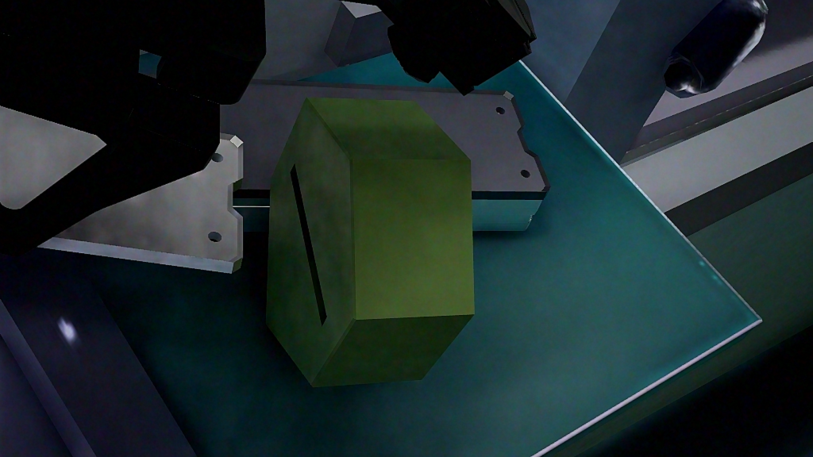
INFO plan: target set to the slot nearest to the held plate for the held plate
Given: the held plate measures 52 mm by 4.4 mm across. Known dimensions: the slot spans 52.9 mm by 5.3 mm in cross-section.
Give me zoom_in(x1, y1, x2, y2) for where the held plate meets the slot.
zoom_in(0, 0, 420, 420)
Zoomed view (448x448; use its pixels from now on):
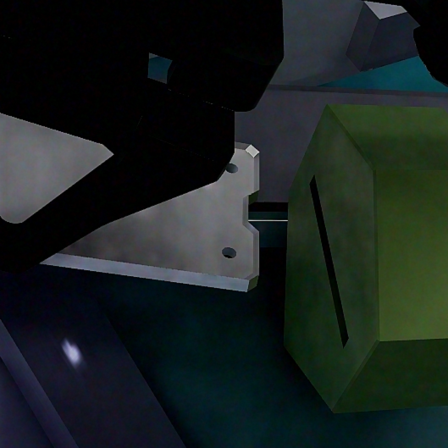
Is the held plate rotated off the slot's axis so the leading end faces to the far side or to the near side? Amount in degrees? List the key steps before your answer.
If it were straight, the held plate would be seen about 75° from end-on
It's seen about 81° from end-on
Its back end leans 81 - 75 = 6° to the far side, so its leading end points to the near side
Answer: near side, 6°
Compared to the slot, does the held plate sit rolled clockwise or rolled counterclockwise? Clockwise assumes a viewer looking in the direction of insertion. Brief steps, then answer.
Across its leading end, its midline runs from (258, 284) to (258, 153)
Matched to the slot, that would run from (254, 293) to (261, 144)
So it's rolled about 10° counterclockwise
Answer: counterclockwise
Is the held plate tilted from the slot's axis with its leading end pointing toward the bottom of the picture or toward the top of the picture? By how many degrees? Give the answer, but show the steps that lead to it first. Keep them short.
Leading end at (258, 215)
50 mm back along its center line: (71, 186)
If it were straight, that would be at (70, 216)
The difference has a component of 30.3 px toward the top of the picture
At about 3.84 px/mm, that's 30.3 / 3.84 = 7.9 mm
Its back end leans asin(7.9 / 50) = 9° that way, so its leading end points toward the bottom of the picture
Answer: down, 9°
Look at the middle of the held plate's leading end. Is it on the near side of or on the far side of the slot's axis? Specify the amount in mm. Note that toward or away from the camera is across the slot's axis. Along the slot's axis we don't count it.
far side, 8.5 mm
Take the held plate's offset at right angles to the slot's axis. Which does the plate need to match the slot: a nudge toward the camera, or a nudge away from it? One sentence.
It needs a nudge toward the camera.
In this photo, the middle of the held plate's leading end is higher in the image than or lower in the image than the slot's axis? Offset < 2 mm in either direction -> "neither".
higher
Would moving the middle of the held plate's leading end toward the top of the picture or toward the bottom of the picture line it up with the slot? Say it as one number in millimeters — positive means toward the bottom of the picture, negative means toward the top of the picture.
11.8
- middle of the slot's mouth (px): (328, 258)
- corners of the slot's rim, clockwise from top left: (314, 173), (348, 339), (343, 348), (309, 183)
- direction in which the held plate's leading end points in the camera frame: [0.95, 0.15, 0.29]
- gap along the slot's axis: 17.1 mm
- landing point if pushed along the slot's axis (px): (318, 215)
